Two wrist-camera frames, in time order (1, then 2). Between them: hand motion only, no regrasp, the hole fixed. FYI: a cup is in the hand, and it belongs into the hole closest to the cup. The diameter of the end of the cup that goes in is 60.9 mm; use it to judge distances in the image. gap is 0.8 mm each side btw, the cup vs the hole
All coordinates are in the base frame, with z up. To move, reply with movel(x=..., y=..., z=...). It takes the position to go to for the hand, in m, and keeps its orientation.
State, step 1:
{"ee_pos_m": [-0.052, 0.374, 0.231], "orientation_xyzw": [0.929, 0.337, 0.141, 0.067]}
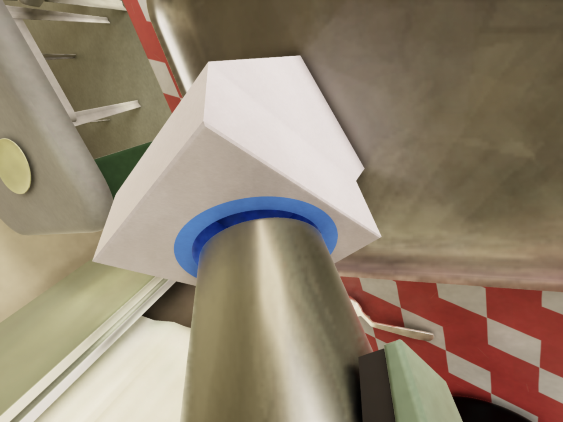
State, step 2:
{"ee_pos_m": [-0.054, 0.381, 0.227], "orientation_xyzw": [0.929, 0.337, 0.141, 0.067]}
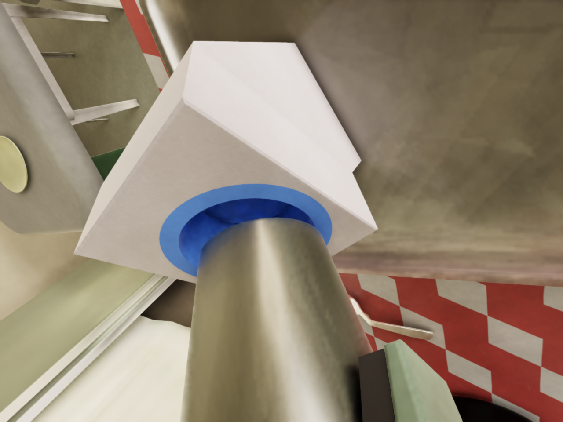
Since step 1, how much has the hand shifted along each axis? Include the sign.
[-0.002, 0.007, -0.004]
